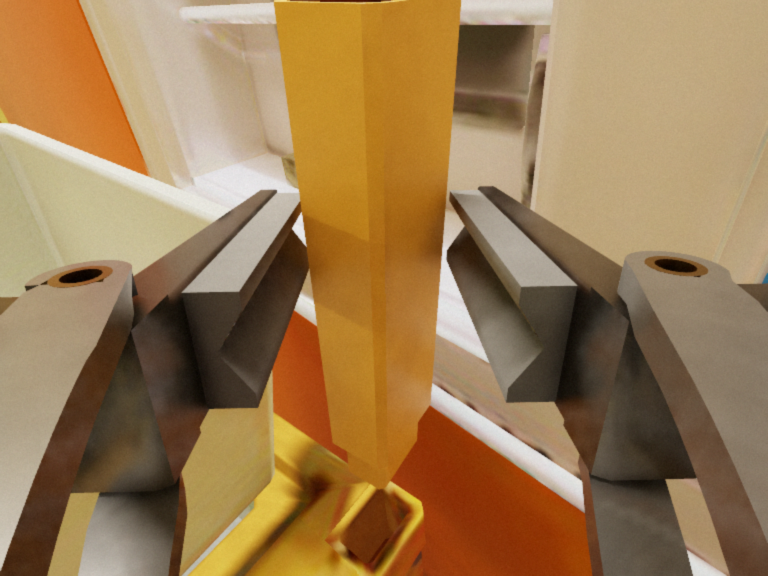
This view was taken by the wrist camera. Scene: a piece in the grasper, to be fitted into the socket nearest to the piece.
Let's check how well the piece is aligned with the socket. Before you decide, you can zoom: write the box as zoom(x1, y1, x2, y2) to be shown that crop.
zoom(190, 126, 640, 576)
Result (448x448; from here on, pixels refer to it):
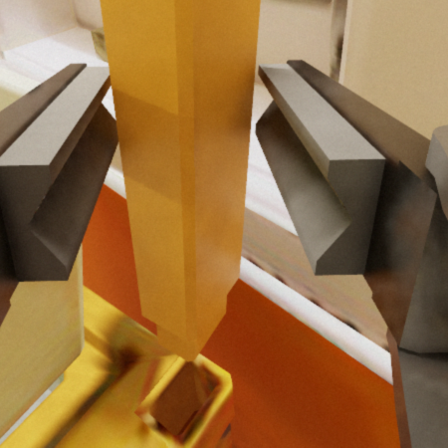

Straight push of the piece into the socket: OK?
No. Swing the piece's back end 4 degrees to the left, pivoting on its leading end. Turn it 6 degrees clockwise, as seen from its back end. Move the piece 8.1 mm to the left and 7.4 mm nearer to the camera. Then guide it straight in.

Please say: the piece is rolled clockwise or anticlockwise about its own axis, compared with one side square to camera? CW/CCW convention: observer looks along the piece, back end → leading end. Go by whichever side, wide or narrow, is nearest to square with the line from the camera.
clockwise

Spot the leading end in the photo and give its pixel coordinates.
(192, 324)

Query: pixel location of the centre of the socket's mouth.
(183, 395)

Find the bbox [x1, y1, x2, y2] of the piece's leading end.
[154, 291, 228, 364]

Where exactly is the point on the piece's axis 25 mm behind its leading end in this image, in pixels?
(191, 281)

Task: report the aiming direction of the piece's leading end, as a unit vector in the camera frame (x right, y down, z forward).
[0.01, 0.81, 0.59]

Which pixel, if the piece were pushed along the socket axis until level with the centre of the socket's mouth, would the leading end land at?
(200, 373)

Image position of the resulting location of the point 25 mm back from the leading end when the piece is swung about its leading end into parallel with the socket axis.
(186, 280)

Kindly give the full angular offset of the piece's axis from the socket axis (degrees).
5
